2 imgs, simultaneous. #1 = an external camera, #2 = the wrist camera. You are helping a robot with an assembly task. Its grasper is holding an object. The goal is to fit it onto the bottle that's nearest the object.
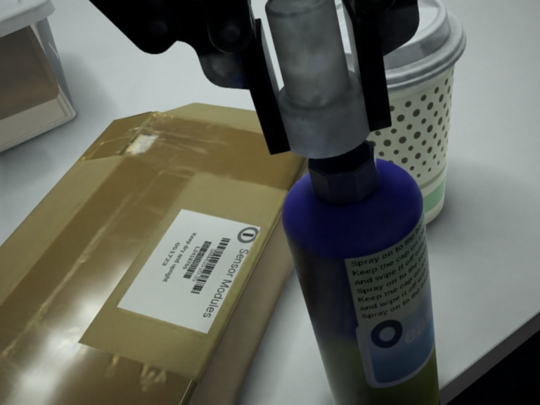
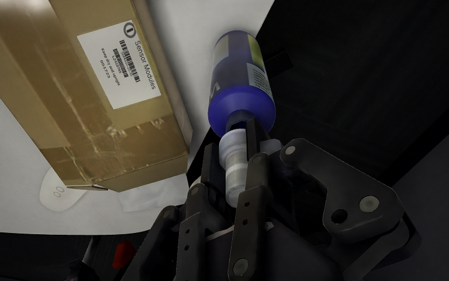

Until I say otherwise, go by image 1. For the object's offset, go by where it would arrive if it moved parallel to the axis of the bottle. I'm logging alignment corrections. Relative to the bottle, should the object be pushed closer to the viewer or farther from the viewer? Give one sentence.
It should be pushed farther from the viewer.

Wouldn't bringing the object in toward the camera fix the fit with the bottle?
No

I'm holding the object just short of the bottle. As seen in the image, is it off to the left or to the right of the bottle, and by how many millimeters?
To the left, 3 mm
